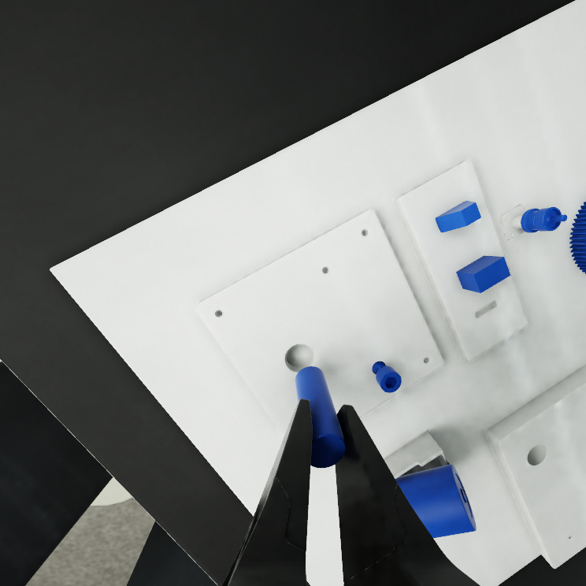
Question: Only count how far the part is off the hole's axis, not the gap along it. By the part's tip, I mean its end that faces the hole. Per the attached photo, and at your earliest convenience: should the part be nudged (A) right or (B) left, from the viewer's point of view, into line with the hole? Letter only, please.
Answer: B
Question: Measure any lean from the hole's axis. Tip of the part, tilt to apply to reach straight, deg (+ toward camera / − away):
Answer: -6°
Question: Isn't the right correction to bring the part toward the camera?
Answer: Yes
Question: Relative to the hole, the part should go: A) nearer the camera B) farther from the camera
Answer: A
